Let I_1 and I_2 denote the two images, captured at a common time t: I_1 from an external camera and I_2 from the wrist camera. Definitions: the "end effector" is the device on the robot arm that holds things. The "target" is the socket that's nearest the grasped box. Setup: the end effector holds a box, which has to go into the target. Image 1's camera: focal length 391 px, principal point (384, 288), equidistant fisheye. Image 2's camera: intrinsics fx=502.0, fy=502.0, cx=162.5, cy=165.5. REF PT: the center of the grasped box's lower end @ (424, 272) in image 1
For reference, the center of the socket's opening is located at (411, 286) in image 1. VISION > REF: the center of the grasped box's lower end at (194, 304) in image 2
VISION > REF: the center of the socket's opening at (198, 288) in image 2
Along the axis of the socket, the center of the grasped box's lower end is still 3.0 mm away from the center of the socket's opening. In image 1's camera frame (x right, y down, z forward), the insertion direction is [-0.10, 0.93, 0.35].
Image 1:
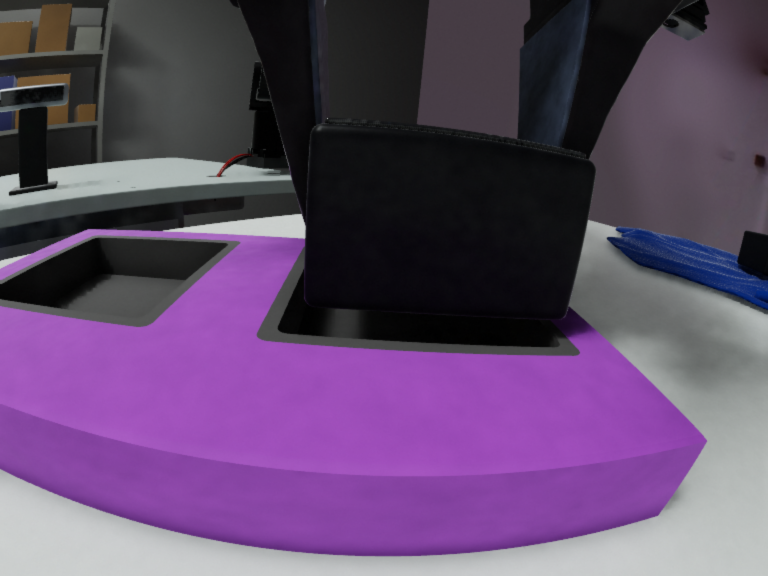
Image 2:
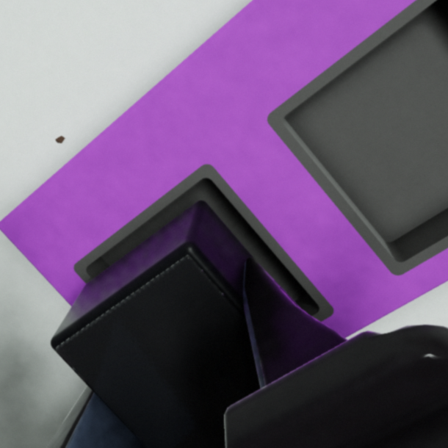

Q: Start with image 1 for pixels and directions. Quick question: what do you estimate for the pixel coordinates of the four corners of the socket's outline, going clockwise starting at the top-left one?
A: (313, 248), (484, 262), (563, 347), (275, 332)
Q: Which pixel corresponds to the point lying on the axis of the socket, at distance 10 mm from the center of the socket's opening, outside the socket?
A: (416, 243)
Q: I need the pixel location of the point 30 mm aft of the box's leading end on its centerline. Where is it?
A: (439, 138)
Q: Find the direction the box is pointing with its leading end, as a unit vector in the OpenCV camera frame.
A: [-0.09, 0.93, 0.35]
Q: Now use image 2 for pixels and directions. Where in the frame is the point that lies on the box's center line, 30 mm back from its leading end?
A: (180, 371)
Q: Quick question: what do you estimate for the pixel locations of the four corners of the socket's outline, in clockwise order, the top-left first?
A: (83, 269), (207, 175), (322, 309), (191, 387)
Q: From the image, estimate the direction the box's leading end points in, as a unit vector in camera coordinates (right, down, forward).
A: [0.17, -0.29, 0.94]
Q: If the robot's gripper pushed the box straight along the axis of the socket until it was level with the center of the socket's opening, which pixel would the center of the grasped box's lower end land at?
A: (195, 298)
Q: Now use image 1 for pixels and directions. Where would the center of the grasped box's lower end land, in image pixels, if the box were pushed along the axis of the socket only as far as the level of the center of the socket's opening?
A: (422, 284)
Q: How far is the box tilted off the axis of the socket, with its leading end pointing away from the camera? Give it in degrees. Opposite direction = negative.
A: 0
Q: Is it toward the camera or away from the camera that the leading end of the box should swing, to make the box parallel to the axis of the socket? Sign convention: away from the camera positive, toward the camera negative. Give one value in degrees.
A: 0
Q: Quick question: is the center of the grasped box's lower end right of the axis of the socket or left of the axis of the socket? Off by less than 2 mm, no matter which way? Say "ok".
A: Right
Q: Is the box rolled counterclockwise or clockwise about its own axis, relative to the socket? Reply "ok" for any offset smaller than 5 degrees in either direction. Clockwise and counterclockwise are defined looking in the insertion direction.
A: ok
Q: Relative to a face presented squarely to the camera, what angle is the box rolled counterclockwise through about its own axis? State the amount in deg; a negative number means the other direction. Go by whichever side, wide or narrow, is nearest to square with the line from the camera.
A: 10
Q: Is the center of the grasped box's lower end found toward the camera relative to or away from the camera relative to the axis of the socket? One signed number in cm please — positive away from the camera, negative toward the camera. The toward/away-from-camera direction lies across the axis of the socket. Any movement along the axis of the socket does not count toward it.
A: 0.3
